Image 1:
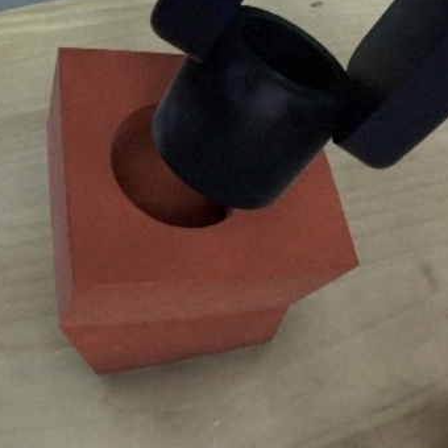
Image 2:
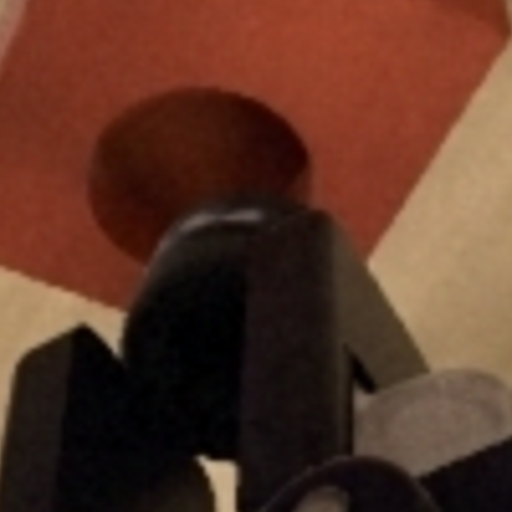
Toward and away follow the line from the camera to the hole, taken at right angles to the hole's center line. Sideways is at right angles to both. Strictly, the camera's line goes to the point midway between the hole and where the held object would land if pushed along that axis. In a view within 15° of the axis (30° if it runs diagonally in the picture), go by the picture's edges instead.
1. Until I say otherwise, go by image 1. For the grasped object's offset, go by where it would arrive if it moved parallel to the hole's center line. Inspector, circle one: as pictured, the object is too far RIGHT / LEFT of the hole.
Right
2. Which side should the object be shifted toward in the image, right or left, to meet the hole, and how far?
Left, 4 mm
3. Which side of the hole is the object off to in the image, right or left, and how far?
Right, 4 mm
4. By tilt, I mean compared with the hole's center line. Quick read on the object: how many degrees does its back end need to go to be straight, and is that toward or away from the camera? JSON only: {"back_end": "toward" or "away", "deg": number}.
{"back_end": "toward", "deg": 16}
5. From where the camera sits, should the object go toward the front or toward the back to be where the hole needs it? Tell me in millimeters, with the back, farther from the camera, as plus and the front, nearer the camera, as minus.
+5 mm
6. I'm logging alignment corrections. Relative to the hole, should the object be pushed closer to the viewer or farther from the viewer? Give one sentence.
It should be pushed farther from the viewer.
